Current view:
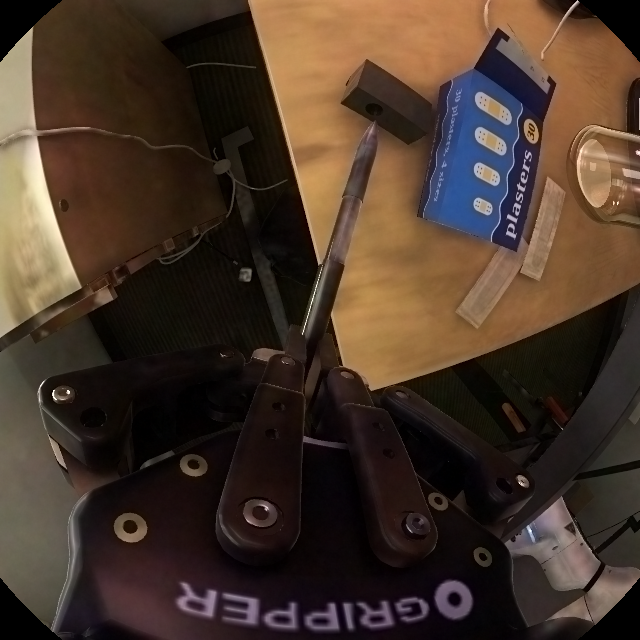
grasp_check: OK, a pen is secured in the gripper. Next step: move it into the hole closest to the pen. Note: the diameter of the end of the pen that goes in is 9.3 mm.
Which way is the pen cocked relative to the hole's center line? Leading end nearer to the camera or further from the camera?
nearer

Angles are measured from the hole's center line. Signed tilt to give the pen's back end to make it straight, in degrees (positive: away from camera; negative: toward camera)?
-4°

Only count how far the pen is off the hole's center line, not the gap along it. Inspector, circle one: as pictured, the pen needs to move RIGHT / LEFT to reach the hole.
Left

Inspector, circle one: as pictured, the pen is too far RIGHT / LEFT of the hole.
Right

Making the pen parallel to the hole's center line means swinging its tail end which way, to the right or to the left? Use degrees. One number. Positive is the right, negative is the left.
1
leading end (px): [375, 121]
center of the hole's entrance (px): [374, 109]
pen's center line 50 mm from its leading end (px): [352, 198]
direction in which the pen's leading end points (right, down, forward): [0.28, -0.96, -0.03]

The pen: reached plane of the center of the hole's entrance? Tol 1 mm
no
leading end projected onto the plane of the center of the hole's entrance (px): [378, 110]
